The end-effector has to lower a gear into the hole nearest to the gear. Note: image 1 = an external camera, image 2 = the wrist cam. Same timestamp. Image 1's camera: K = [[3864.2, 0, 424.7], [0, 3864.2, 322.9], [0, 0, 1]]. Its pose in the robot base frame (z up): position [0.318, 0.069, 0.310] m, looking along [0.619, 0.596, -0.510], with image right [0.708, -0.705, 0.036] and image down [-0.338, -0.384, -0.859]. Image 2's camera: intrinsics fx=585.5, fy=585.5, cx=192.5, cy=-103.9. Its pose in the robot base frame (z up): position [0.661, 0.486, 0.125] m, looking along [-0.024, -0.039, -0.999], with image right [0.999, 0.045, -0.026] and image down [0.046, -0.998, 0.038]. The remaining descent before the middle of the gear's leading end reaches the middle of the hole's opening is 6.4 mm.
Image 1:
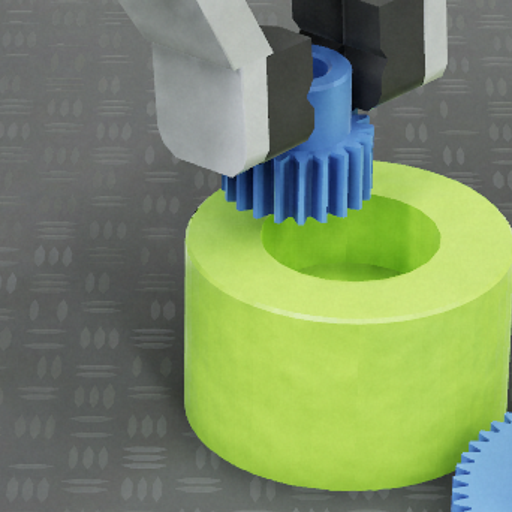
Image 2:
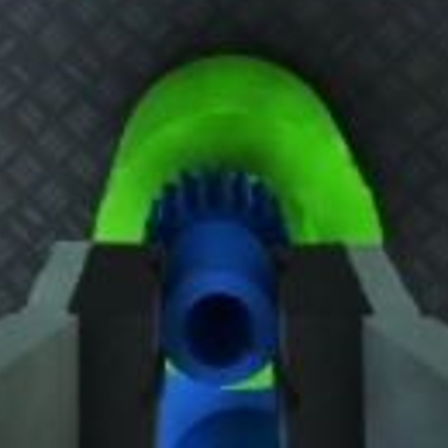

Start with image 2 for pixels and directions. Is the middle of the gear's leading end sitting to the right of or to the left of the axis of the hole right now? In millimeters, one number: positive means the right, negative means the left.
-3.3
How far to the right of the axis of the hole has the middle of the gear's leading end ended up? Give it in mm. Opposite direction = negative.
-3.3
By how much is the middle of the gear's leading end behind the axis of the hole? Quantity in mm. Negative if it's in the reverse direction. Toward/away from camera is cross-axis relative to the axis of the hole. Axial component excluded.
-7.8
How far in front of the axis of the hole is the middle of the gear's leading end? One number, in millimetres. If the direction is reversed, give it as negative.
7.8
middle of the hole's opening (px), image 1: (350, 236)
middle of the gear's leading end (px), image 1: (296, 188)
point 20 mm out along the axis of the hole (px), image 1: (354, 116)
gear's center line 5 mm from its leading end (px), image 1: (297, 158)
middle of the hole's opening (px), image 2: (237, 251)
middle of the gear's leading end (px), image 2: (215, 230)
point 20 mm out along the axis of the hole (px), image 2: (245, 347)
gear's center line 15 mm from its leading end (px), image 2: (217, 298)
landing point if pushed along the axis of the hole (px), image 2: (215, 207)
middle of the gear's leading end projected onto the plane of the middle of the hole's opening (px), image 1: (296, 226)
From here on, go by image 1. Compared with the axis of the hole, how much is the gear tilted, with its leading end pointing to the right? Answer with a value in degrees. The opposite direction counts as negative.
0
